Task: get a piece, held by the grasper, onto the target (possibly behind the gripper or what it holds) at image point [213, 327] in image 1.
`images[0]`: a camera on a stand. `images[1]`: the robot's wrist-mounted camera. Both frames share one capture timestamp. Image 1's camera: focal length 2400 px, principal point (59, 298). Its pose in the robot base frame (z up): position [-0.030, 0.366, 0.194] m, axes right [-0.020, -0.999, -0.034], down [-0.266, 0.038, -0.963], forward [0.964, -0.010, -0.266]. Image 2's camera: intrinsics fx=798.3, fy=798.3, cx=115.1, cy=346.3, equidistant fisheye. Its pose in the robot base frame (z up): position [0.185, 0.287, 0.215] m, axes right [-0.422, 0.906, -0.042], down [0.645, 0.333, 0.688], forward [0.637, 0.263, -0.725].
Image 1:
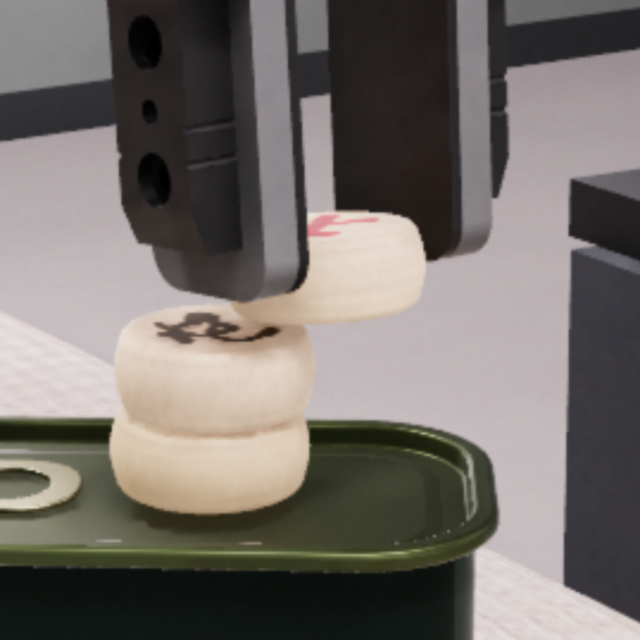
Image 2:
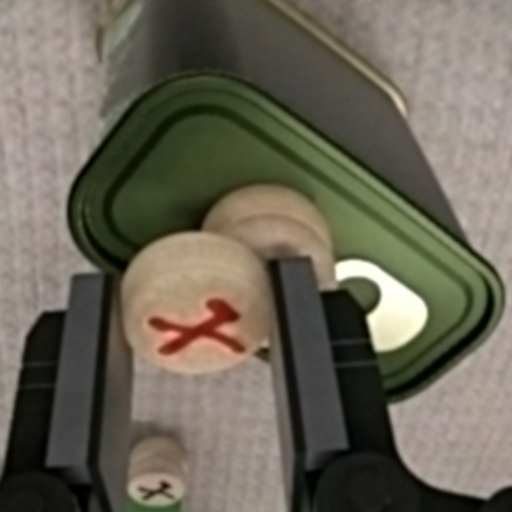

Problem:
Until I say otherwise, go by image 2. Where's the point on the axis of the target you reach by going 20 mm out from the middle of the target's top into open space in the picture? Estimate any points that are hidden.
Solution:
(283, 385)
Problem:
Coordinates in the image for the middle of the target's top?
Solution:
(270, 300)
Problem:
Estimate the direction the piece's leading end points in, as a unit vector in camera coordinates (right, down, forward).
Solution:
[0.04, -0.75, 0.66]
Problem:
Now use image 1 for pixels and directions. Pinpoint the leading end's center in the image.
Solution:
(325, 306)
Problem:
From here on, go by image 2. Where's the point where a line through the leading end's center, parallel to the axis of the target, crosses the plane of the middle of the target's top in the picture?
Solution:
(195, 276)
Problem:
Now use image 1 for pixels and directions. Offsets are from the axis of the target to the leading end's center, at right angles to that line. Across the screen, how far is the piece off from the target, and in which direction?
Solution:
13.8 mm to the right
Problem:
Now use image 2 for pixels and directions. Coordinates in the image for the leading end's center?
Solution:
(195, 283)
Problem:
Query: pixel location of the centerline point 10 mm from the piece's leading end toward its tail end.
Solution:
(197, 327)
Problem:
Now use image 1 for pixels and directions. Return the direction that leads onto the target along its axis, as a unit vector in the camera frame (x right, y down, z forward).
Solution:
[0.03, 0.96, 0.27]
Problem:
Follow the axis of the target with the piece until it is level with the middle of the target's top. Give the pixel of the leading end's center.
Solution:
(325, 320)
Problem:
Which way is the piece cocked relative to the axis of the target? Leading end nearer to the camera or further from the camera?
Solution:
nearer
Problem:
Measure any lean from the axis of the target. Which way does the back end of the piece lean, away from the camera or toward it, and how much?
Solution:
Away from the camera, 4 degrees.
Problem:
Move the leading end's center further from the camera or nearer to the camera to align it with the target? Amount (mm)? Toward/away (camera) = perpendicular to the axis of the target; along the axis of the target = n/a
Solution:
nearer, 2.7 mm
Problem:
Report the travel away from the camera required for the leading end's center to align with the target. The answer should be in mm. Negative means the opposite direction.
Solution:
-2.7
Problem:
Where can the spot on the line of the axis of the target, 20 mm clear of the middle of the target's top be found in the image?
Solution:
(211, 168)
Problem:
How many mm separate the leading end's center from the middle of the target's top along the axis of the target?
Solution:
1.8 mm
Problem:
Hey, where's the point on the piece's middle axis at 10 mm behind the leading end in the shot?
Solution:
(321, 226)
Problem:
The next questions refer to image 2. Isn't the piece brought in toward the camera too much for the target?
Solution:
Yes
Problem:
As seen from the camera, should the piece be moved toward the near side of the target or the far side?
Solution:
far
